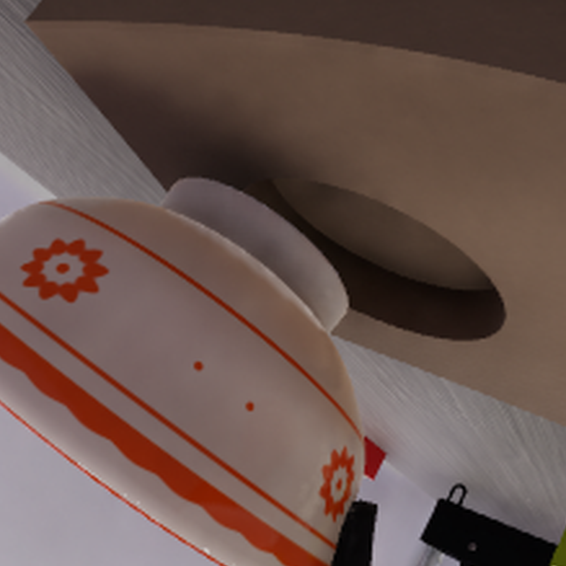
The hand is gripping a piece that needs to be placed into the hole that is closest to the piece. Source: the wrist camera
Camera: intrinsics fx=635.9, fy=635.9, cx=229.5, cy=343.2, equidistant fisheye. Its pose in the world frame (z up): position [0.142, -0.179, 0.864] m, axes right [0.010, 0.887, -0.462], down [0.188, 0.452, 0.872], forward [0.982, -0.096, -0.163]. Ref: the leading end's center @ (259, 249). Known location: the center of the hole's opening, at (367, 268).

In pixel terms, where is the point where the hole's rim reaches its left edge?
(237, 202)

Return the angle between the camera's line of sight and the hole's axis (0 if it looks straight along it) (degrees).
69

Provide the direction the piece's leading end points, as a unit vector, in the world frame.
[0.04, 0.14, -0.99]

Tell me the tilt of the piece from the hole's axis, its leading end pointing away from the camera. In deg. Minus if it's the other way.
2

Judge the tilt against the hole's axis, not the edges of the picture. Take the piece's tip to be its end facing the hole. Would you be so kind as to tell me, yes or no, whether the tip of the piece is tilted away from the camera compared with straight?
Yes

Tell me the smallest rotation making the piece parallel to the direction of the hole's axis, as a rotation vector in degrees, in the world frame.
[-8, 3, 0]

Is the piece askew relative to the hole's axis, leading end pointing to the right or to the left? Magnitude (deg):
8° right

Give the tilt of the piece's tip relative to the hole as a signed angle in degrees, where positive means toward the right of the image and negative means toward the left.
+8°

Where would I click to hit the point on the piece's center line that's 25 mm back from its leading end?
(196, 332)

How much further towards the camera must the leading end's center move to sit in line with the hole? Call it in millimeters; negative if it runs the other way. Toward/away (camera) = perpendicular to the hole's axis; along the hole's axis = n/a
-3.1

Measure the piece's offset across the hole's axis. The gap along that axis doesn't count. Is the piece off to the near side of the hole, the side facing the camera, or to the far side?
near

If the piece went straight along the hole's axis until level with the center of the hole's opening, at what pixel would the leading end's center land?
(276, 217)
